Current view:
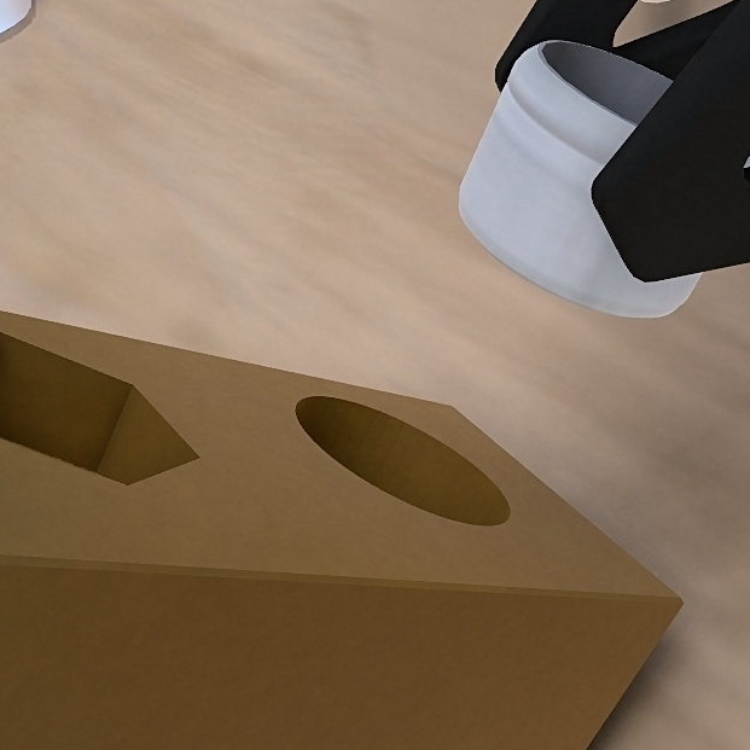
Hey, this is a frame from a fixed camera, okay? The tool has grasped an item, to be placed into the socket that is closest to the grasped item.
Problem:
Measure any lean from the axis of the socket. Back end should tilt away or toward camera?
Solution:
away
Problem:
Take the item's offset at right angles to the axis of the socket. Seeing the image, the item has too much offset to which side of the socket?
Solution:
The right
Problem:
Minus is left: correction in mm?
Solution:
-6.4 mm
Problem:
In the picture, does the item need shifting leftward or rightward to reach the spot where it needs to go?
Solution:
It needs shifting leftward.
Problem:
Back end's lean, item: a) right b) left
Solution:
b
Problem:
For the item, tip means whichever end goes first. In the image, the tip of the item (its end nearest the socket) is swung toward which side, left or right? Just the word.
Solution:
right
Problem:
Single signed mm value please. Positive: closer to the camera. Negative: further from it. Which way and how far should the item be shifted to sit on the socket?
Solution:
-5.3
